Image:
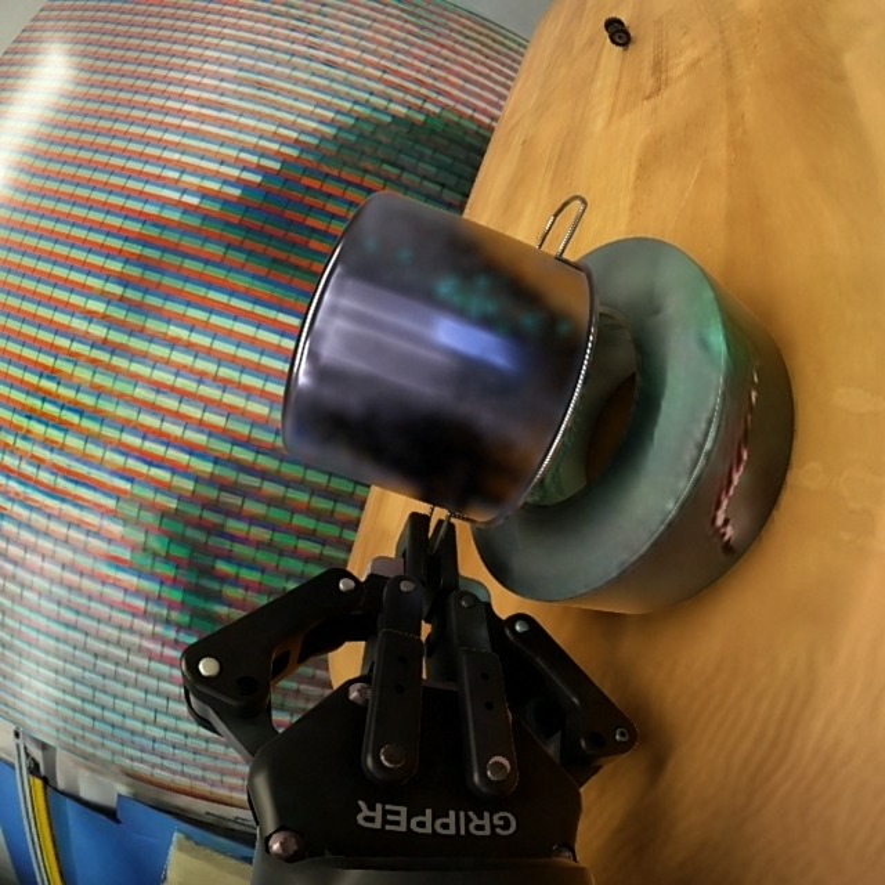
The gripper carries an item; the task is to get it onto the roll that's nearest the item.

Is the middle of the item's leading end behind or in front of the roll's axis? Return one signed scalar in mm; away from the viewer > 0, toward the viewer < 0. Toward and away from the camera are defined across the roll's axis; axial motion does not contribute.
-6

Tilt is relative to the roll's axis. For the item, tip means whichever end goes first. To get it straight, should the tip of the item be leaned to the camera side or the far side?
Lean it 12° to the far side.
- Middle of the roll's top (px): (561, 404)
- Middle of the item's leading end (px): (525, 392)
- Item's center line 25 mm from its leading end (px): (456, 365)
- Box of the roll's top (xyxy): [466, 235, 724, 600]
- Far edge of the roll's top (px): (490, 374)
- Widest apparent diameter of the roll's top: 386 px
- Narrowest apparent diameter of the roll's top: 226 px
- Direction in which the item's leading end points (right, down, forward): [0.93, 0.33, 0.15]
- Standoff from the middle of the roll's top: 19 mm
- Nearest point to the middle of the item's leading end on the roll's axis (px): (519, 386)
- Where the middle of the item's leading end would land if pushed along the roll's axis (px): (567, 410)
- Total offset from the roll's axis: 6 mm
